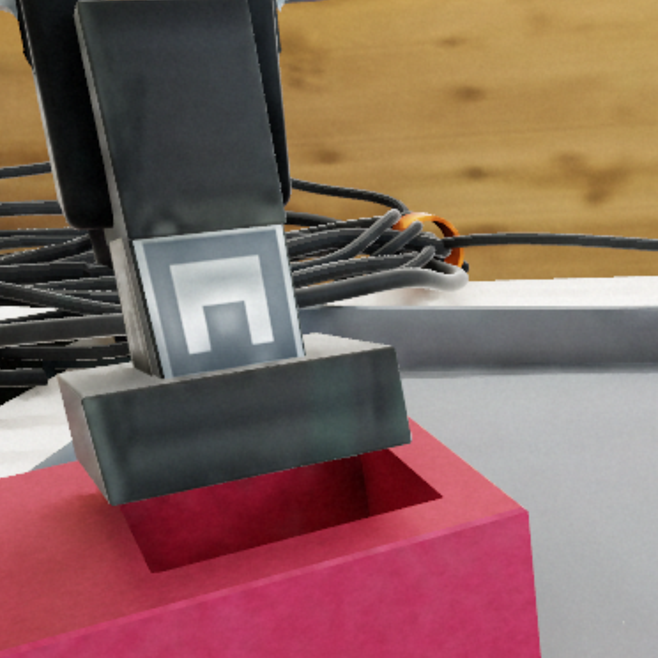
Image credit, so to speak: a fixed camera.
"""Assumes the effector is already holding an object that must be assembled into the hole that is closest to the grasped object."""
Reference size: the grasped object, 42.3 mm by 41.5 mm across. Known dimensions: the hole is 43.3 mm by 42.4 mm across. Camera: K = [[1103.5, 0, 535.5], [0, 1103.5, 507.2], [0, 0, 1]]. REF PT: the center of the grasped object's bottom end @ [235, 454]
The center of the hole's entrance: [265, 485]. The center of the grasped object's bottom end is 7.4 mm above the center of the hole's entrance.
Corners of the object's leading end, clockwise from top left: [78, 461], [334, 413], [413, 445], [99, 510]
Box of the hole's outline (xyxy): [105, 418, 444, 576]
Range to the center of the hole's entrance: 17.7 cm
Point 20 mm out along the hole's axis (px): [241, 362]
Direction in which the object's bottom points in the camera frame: [0.12, 0.96, 0.26]
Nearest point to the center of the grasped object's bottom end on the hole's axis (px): [256, 441]
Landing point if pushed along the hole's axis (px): [244, 499]
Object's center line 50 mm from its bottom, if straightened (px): [162, 99]

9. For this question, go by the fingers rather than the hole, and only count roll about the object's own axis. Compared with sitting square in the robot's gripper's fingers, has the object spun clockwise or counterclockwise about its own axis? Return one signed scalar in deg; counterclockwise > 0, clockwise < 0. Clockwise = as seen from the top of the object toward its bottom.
1

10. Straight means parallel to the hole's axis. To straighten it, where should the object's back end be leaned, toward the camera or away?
It should be leaned toward the camera.

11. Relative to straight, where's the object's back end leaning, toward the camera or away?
It's leaning away from the camera.

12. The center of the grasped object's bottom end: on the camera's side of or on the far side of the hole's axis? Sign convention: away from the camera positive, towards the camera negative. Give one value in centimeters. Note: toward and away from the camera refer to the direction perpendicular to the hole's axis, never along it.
-0.4

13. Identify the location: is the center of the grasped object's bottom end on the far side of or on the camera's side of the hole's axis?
Camera's side

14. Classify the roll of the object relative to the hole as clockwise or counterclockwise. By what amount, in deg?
0°
